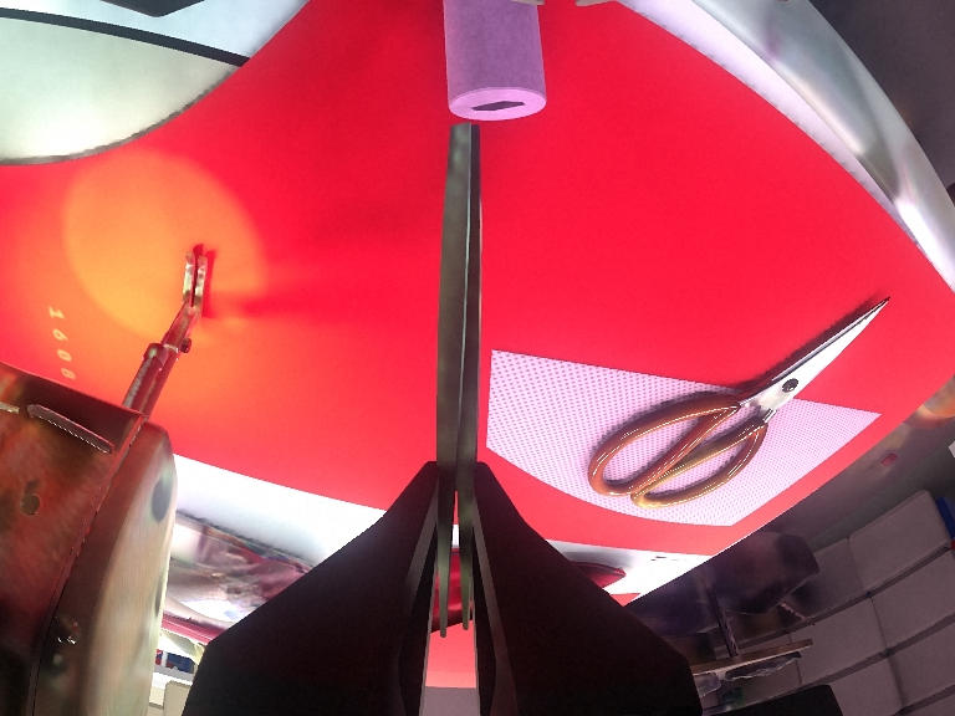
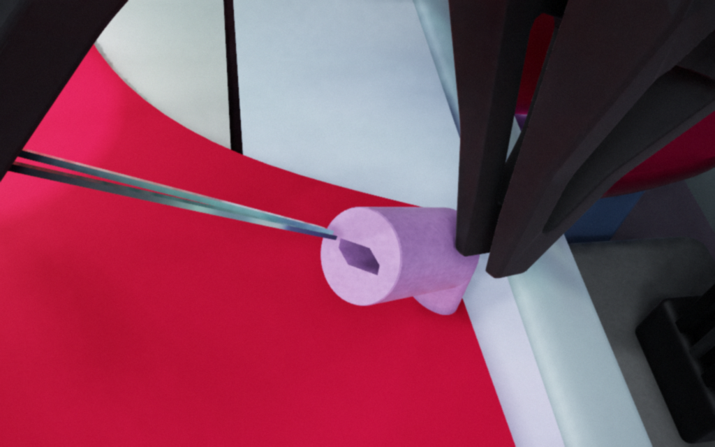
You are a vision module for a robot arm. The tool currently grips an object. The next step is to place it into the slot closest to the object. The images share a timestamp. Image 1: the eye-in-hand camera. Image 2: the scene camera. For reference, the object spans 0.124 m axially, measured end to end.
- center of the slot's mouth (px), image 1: (497, 106)
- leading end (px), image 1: (465, 124)
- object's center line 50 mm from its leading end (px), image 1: (458, 337)
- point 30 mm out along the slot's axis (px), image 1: (505, 228)
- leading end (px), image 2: (327, 232)
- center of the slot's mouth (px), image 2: (358, 256)
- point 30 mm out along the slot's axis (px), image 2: (269, 265)
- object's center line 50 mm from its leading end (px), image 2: (155, 191)
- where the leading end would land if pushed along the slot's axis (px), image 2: (338, 232)
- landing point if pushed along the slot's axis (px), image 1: (464, 107)
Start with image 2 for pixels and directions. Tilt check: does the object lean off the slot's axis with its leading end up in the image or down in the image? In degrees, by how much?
down, 9°
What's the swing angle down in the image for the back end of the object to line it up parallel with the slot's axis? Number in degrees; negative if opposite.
9
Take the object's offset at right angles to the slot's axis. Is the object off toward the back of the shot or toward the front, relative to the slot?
Toward the back
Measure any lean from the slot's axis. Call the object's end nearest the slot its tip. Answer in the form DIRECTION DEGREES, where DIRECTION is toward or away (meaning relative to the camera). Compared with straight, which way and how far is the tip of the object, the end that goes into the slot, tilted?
away 3
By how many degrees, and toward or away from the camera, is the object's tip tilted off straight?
3 degrees, away from the camera.
